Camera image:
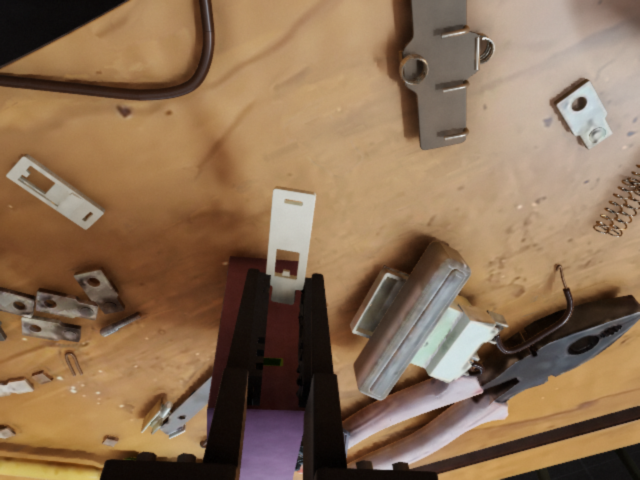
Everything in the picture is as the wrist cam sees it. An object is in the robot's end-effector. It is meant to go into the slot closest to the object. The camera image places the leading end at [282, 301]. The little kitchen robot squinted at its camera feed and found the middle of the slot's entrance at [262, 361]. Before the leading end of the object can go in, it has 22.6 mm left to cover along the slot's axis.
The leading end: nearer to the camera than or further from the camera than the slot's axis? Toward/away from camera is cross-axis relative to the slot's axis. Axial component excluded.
Further
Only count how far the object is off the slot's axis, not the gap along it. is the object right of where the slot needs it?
yes
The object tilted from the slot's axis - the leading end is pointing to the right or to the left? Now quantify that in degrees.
Right, 1°
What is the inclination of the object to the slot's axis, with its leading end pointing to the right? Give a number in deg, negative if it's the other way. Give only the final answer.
1
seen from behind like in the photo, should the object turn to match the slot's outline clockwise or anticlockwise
anticlockwise
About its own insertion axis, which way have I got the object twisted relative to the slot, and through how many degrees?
Clockwise, through 11 degrees.
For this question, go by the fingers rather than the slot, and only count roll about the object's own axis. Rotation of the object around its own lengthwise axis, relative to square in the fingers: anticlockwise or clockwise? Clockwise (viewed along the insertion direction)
Clockwise
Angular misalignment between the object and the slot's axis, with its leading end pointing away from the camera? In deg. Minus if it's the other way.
-8
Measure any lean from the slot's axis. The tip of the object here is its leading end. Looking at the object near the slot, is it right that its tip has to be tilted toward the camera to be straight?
No
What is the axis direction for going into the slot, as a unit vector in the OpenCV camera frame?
[-0.15, 0.79, 0.59]
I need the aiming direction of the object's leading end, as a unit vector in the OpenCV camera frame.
[-0.13, 0.87, 0.47]
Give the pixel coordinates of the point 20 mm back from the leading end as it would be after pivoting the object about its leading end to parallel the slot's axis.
[289, 253]
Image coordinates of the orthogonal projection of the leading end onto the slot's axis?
[267, 315]
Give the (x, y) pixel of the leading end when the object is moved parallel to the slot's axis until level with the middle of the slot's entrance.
[276, 347]
